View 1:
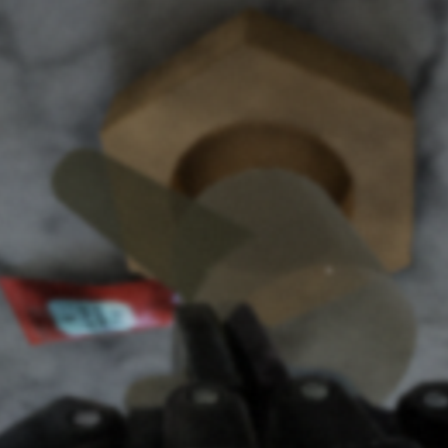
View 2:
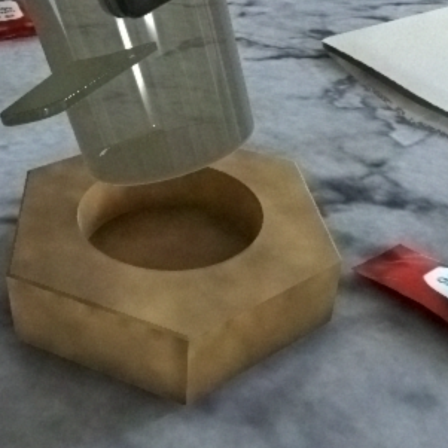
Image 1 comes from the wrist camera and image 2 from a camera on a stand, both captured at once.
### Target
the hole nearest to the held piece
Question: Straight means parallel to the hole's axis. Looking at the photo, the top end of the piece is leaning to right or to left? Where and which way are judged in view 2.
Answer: left

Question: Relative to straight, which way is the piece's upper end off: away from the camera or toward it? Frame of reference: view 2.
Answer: Its upper end is off away from the camera.
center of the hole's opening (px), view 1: (261, 201)
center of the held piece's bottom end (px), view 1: (255, 245)
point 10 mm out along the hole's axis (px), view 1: (259, 224)
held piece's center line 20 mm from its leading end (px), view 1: (277, 288)
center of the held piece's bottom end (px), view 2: (172, 151)
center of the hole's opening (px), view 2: (170, 209)
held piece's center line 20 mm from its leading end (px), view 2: (150, 77)
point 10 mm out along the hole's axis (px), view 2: (171, 178)
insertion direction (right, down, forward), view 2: [-0.02, 0.86, 0.52]
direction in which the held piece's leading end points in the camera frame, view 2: [0.27, 0.91, 0.32]
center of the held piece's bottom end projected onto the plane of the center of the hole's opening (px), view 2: (171, 210)
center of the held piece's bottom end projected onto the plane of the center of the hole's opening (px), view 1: (260, 202)

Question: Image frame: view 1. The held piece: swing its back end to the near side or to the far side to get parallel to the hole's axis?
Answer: far side

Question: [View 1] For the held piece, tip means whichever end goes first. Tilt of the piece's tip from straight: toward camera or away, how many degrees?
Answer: Away, 10.1°

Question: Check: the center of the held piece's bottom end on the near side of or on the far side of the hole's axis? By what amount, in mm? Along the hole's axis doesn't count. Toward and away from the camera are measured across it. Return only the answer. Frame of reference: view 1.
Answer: 0.1 mm to the far side
